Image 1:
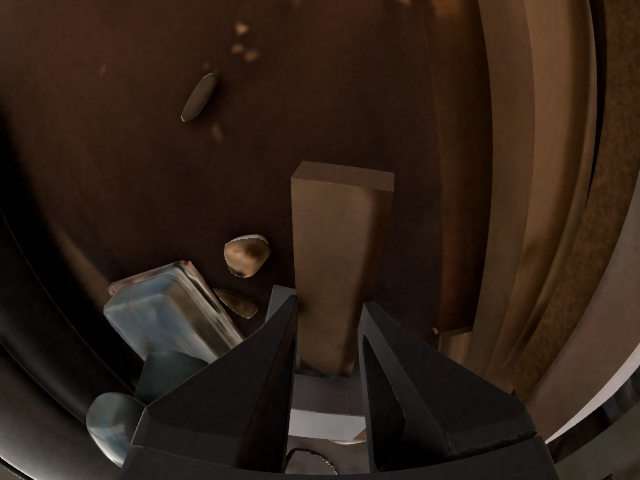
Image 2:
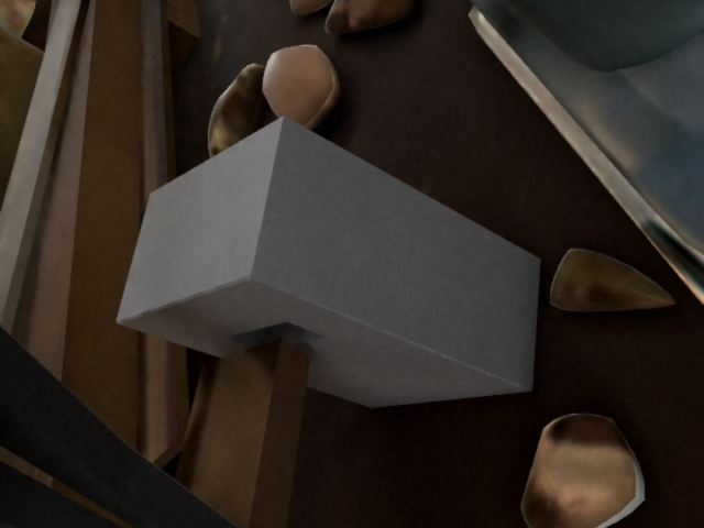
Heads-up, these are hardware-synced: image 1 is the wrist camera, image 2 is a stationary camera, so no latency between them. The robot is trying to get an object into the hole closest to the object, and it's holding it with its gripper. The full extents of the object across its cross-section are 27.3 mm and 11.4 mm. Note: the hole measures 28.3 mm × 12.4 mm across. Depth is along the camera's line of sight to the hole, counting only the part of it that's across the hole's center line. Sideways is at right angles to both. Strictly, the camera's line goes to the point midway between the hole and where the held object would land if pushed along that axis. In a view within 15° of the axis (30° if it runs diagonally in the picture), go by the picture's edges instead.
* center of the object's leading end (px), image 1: (327, 364)
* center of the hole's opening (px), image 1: (314, 367)
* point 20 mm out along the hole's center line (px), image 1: (325, 347)
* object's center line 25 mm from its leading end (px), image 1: (329, 342)
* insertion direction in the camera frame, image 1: [-0.27, 0.82, 0.50]
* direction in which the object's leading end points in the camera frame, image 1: [-0.02, 0.77, 0.64]
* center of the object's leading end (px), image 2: (255, 361)
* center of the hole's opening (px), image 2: (274, 337)
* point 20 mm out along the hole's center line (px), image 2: (259, 414)
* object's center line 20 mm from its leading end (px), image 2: (241, 432)
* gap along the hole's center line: 6.1 mm
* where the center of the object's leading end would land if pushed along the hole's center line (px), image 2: (259, 339)
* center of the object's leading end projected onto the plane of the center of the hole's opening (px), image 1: (324, 370)
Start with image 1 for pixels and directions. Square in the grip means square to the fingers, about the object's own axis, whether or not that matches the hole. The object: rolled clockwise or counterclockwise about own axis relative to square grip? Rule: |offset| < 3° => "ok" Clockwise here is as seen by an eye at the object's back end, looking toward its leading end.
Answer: clockwise
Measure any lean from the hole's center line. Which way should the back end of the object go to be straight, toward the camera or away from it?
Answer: Away from the camera, by 14°.
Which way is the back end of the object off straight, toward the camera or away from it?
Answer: Toward the camera, by 14°.
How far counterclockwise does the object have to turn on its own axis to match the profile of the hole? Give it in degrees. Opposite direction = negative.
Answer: 11
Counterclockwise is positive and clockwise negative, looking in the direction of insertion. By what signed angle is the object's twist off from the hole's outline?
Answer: -11°
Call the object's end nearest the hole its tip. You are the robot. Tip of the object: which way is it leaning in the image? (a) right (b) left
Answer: a
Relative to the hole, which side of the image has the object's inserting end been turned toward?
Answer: Right
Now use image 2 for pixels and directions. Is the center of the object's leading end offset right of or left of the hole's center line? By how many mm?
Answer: left, 3.5 mm
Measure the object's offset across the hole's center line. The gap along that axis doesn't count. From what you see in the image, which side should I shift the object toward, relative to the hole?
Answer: The right
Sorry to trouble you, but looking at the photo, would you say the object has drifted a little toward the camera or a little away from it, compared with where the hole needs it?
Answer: away
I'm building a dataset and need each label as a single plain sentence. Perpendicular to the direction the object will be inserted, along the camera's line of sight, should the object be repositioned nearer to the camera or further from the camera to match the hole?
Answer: It should be repositioned nearer to the camera.
